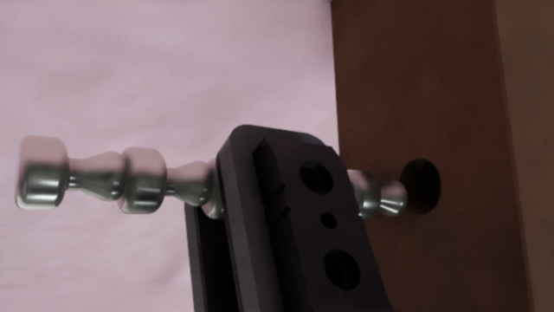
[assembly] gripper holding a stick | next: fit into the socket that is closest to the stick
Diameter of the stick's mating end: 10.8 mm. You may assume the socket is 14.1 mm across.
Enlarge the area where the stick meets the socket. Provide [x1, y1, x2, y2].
[320, 140, 480, 300]
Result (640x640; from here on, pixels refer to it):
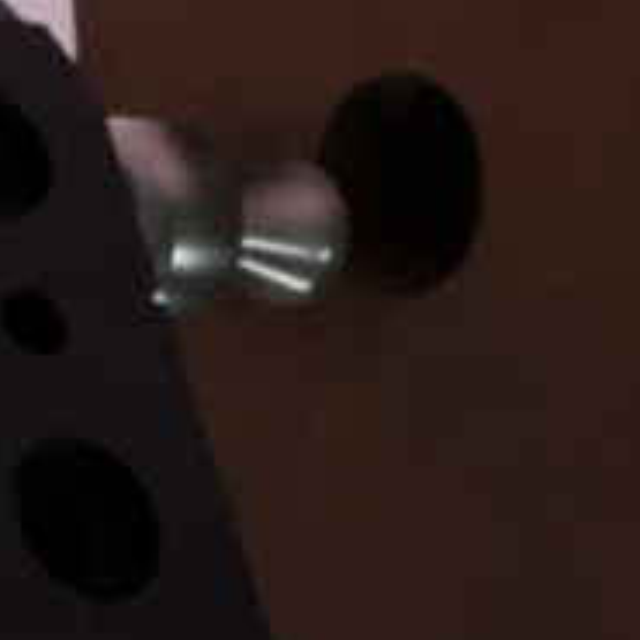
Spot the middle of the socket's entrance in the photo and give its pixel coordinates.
(393, 185)
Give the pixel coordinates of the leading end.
(309, 232)
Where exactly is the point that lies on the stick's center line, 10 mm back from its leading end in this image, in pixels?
(181, 226)
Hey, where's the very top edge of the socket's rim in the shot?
(396, 69)
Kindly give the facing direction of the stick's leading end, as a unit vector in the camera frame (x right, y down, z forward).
[0.86, 0.08, 0.50]
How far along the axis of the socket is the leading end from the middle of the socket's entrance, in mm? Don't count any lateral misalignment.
5 mm
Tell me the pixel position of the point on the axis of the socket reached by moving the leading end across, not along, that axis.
(332, 182)
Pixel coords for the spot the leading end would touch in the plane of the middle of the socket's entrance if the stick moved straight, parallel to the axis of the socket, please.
(369, 234)
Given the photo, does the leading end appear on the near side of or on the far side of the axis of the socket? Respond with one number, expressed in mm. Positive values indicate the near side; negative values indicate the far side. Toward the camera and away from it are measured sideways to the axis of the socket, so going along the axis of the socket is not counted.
-2
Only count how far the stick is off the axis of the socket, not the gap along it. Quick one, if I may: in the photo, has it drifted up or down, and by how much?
Down, 3 mm
